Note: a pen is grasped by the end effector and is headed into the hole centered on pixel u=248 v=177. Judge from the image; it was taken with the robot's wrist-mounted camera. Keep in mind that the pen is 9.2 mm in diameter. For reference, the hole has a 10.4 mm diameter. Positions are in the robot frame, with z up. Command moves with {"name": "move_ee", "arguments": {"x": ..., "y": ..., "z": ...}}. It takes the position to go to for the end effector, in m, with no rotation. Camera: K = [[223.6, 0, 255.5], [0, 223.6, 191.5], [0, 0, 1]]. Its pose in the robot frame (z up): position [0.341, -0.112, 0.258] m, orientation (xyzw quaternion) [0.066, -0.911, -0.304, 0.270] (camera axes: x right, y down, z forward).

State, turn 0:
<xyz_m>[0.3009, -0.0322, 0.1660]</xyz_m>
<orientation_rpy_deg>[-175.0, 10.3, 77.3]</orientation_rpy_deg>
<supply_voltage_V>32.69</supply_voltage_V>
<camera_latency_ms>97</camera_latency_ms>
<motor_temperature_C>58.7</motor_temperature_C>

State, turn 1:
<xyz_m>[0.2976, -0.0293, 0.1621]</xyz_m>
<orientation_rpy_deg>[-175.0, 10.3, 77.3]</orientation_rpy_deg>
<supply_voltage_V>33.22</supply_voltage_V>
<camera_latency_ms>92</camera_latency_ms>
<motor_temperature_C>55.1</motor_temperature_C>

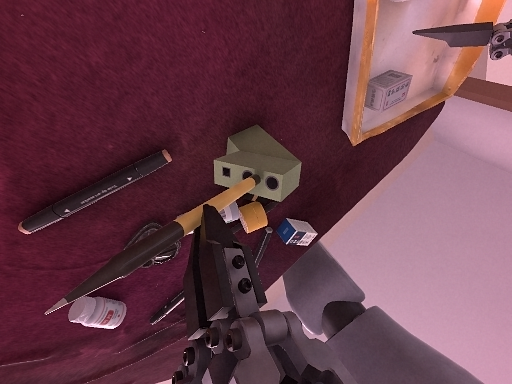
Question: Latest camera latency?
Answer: 92 ms
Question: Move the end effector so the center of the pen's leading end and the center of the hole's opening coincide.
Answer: {"name": "move_ee", "arguments": {"x": 0.3012, "y": -0.0264, "z": 0.1549}}
